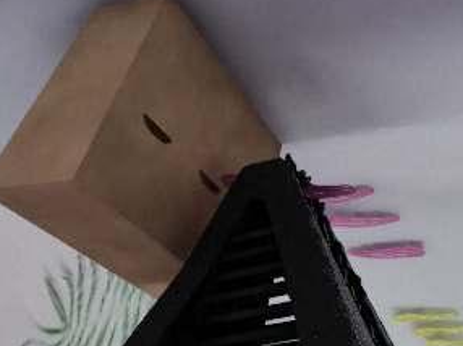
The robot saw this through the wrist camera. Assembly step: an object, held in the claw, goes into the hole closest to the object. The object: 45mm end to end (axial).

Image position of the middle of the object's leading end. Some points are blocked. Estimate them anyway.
[223, 183]

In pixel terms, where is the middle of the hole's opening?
[209, 183]

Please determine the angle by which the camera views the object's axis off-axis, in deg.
54

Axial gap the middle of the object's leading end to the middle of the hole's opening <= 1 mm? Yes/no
no

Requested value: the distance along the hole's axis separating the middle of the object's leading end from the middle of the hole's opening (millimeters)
3.9

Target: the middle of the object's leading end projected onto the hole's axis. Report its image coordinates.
[219, 183]

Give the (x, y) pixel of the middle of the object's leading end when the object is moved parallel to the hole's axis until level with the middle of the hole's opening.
[212, 184]

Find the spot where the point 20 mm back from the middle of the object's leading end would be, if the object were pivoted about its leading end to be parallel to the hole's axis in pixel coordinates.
[279, 179]

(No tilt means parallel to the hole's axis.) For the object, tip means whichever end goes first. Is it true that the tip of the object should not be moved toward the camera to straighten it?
No

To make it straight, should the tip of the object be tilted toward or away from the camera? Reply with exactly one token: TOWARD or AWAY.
TOWARD

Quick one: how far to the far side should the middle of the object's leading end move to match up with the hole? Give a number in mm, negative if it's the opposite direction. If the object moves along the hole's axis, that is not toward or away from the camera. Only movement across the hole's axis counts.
-1.9

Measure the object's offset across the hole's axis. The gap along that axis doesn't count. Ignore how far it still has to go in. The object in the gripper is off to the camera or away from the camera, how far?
Away from the camera, 1.9 mm.

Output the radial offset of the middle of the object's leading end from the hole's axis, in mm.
1.9
